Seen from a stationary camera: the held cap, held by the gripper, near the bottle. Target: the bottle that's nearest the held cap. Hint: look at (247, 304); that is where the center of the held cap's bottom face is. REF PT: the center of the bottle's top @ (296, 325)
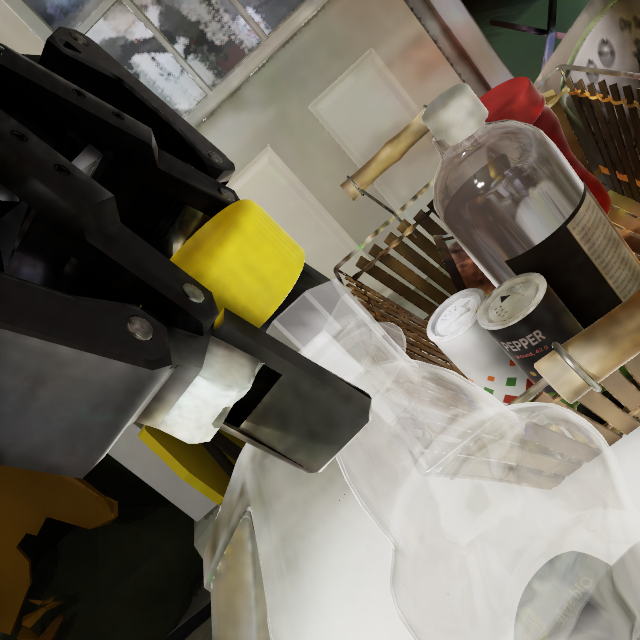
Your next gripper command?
Shift the held cap 4 mm toward the top of the picture and 1 mm to the near side. Then push it straight on.
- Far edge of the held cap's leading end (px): (233, 290)
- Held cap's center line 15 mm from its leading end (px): (198, 258)
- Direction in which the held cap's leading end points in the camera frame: [0.66, 0.65, 0.37]
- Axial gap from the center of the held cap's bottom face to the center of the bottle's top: 11 mm
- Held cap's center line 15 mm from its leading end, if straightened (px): (199, 257)
